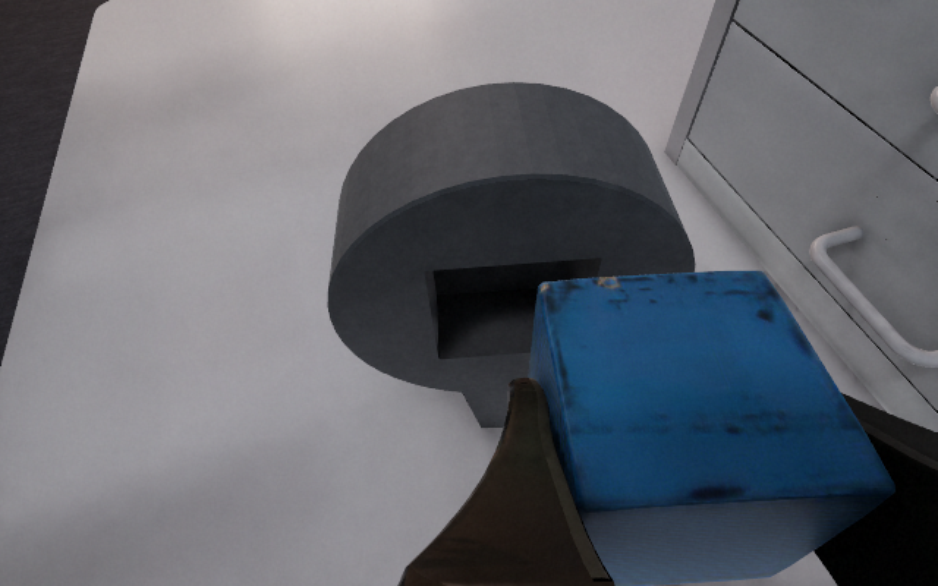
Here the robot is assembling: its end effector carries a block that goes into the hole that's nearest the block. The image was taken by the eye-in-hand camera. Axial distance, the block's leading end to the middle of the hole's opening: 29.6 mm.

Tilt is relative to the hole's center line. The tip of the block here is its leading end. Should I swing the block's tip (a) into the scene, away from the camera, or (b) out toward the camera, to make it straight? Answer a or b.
b

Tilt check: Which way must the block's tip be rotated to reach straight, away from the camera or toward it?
The tip must be rotated 6.0° toward the camera.

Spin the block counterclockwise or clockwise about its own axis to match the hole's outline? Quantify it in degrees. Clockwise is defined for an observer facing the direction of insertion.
Counterclockwise, 0.8°

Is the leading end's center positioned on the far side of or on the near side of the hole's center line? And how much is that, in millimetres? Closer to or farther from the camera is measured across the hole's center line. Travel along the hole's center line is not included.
Near side, 21.2 mm

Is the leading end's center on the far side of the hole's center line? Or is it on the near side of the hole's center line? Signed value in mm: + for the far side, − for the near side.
-21.2

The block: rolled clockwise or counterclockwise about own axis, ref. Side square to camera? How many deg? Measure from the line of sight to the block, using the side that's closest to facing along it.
Clockwise, 21.3°

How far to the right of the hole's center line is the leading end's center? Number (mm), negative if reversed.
31.2
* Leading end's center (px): (628, 342)
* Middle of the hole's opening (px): (510, 314)
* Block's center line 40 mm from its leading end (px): (679, 500)
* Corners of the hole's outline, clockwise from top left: (423, 271), (602, 257), (578, 348), (438, 359)
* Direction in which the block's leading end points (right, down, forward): [-0.05, -0.73, 0.68]
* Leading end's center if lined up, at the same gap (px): (522, 396)
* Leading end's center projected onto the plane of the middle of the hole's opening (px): (602, 254)
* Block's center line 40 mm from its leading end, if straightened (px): (677, 506)
